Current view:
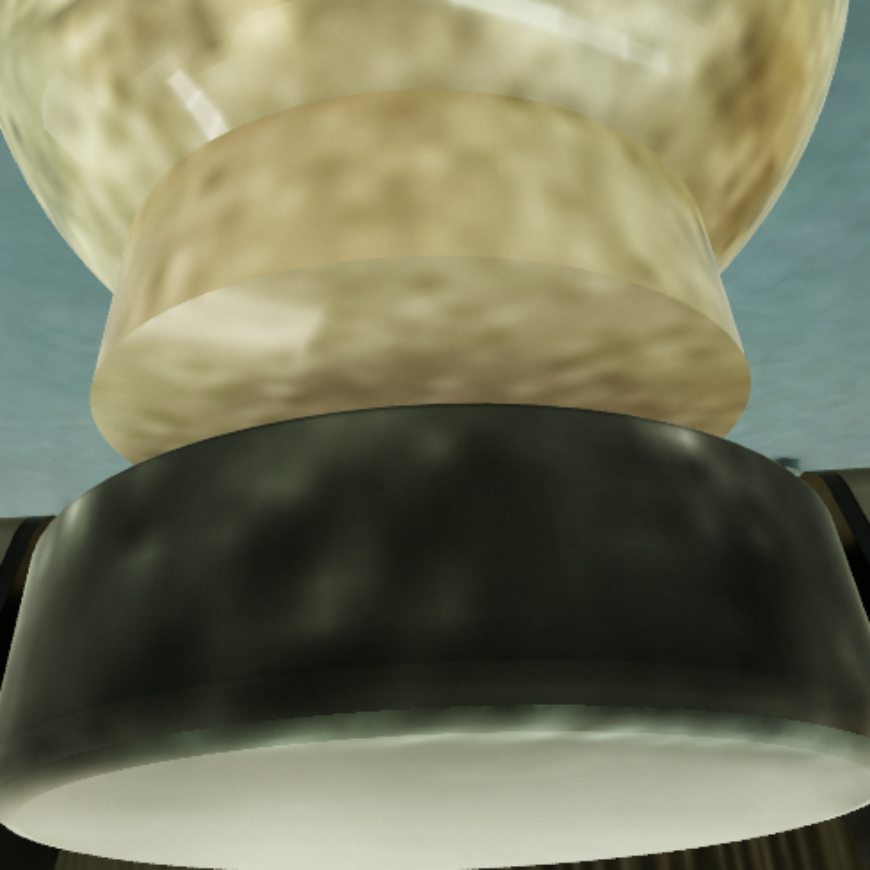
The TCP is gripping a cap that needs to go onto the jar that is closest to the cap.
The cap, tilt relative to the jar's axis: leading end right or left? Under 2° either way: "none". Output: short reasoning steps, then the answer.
Leading end at [431, 598]
10 mm back along its center line: [438, 725]
If it were straight, that would be at [436, 728]
The difference has a component of 2.2 px right
At about 12.68 px/mm, that's 2.2 / 12.68 = 0.2 mm
Its rear end leans asin(0.2 / 10) = 1° that way, so its leading end points left
Answer: none
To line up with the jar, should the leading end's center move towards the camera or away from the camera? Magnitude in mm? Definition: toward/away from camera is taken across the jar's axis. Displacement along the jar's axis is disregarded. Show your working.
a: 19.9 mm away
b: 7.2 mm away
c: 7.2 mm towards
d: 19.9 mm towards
Leading end at [431, 598], jar at [419, 431]
Gap along the axis ≈ 12.3 mm
Pushed straight on, it lands at [426, 461]
Its miss has a component of 30.1 px away from the camera
Scale that way ≈ 4.2 px/mm
Offset = 30.1 / 4.2 = 7.2 mm
Answer: c
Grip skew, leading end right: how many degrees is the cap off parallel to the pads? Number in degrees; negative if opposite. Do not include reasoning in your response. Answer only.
0
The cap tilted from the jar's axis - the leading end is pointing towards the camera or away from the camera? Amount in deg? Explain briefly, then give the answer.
If it were straight, the cap would be seen about 78° from end-on
It's seen about 71° from end-on
Its rear end leans 78 - 71 = 7° towards the camera, so its leading end points away from the camera
Answer: 7° away
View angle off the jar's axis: 67°
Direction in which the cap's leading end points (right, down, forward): [-0.03, -0.79, 0.62]
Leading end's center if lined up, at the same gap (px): [424, 577]
